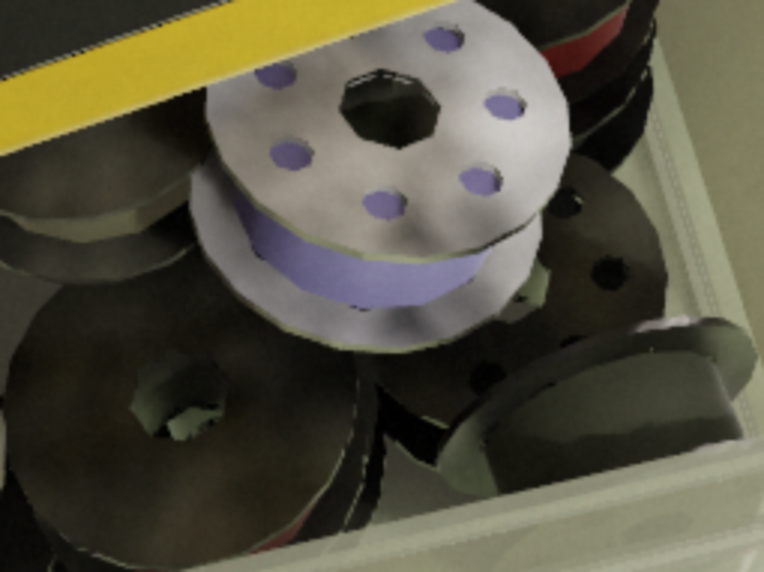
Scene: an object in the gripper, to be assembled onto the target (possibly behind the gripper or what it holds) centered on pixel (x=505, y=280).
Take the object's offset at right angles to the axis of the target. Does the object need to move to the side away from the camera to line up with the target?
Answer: Yes
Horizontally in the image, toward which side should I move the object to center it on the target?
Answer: The right.
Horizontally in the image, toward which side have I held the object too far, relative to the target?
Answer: The left.
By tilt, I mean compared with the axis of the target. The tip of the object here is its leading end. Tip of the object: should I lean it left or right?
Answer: Right.
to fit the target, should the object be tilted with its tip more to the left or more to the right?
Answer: right
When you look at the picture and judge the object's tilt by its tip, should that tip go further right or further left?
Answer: The tip should go further right.
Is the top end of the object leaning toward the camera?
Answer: No
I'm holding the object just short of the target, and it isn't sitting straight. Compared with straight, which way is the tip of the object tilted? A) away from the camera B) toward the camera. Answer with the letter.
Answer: B
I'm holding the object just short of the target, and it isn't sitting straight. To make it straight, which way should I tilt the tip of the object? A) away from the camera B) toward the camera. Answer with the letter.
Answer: A
